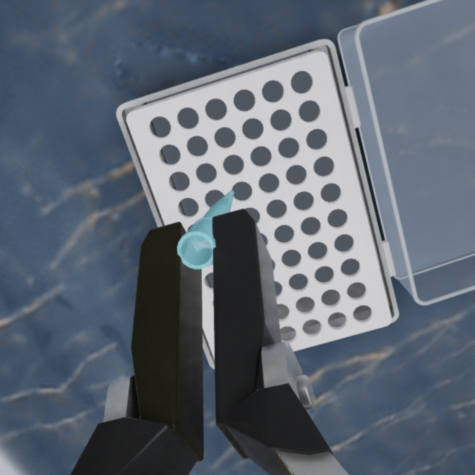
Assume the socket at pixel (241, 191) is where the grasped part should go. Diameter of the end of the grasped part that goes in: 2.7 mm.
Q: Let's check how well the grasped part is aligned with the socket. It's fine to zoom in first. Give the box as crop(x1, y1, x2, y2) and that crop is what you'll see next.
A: crop(180, 120, 280, 220)
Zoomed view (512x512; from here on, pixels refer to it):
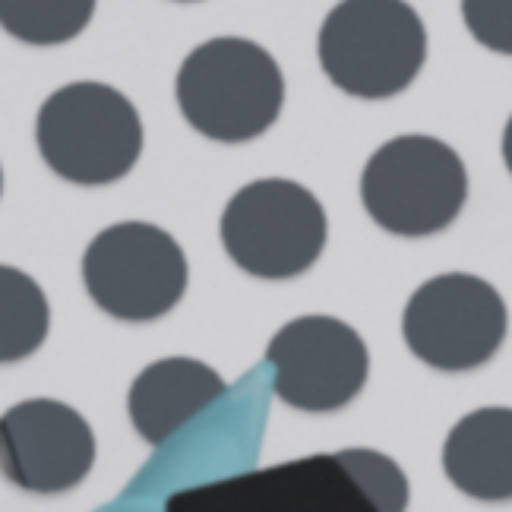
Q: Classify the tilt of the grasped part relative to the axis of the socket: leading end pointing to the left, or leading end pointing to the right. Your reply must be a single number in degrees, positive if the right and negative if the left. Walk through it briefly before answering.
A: Leading end at (265, 371)
30 mm back along its center line: (203, 469)
If it were straight, that would be at (263, 497)
The difference has a component of 59.6 px to the left
At about 16.92 px/mm, that's 59.6 / 16.92 = 3.5 mm
Its rear end leans asin(3.5 / 30) = 7° that way, so its leading end points to the right
So: 7
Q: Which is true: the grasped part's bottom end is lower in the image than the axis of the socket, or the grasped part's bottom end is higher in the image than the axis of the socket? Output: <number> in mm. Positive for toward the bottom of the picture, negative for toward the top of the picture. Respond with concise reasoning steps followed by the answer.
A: Leading end at (265, 371), socket at (316, 367)
Gap along the axis ≈ 11.9 mm
Pushed straight in, it lands at (266, 330)
Its miss has a component of 37.1 px toward the top of the picture
Scale that way ≈ 13.33 px/mm
Offset = 37.1 / 13.33 = 2.8 mm
So: -2.8
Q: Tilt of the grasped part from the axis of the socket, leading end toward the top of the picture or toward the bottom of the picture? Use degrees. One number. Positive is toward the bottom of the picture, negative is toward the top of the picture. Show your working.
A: Leading end at (265, 371)
30 mm back along its center line: (203, 469)
If it were straight, that would be at (263, 497)
The difference has a component of 27.3 px toward the top of the picture
At about 16.22 px/mm, that's 27.3 / 16.22 = 1.7 mm
Its rear end leans asin(1.7 / 30) = 3° that way, so its leading end points toward the bottom of the picture
So: 3
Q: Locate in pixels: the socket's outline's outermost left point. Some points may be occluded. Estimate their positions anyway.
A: (263, 367)
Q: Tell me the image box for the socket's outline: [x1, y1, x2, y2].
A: [263, 315, 369, 418]
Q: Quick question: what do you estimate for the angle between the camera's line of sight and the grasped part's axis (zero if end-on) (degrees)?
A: 13°
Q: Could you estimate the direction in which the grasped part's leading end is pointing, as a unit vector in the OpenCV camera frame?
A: [0.11, -0.27, 0.96]
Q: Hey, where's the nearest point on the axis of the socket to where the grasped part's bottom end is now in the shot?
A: (318, 409)
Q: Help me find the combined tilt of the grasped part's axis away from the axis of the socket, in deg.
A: 7°
